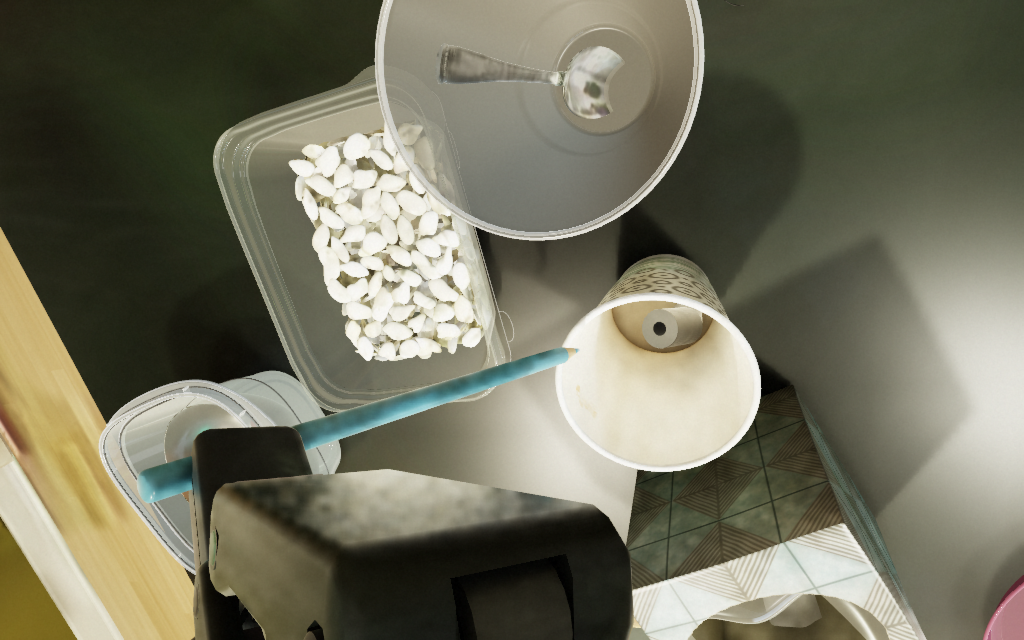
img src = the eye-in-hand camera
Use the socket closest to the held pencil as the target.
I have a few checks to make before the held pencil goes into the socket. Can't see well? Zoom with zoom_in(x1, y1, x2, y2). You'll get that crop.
zoom_in(490, 230, 720, 460)
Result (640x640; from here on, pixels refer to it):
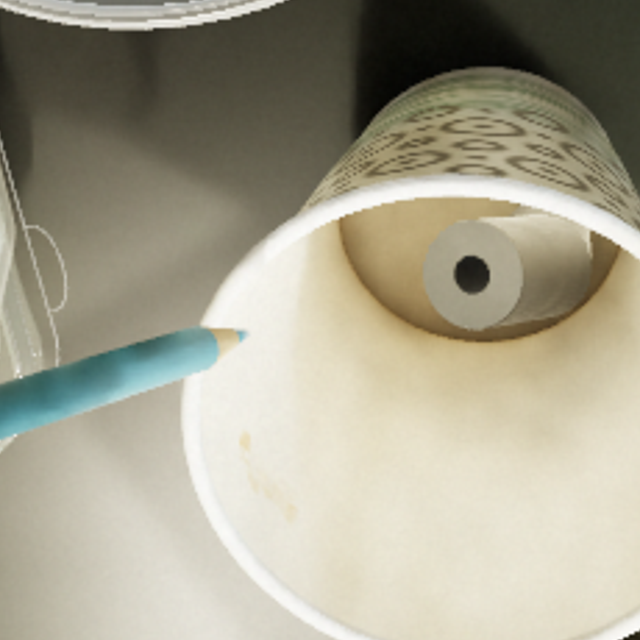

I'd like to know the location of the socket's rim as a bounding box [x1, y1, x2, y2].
[454, 255, 489, 294]

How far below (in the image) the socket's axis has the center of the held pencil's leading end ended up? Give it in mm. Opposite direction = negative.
4.9

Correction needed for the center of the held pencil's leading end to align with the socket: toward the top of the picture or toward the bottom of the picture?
Up

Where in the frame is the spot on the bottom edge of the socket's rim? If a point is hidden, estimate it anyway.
(474, 294)

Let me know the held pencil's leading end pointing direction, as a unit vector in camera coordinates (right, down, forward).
[0.59, -0.12, 0.80]

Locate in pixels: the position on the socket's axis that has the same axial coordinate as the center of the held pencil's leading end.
(239, 302)

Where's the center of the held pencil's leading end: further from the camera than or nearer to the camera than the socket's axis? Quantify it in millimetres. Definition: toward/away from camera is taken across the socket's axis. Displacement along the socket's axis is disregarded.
0.7 mm nearer

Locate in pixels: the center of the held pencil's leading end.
(247, 333)

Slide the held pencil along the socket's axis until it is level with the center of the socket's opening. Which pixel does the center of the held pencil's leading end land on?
(478, 299)

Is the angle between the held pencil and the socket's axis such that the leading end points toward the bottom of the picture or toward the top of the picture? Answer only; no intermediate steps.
Up

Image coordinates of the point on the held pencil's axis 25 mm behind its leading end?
(160, 360)

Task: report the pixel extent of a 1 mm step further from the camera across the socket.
4.7

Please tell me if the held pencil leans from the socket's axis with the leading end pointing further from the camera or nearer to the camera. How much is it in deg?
4° further

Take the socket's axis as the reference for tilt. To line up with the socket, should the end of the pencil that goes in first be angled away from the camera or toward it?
toward

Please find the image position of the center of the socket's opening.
(471, 274)

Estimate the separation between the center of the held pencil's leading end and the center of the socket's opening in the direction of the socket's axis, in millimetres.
78.4
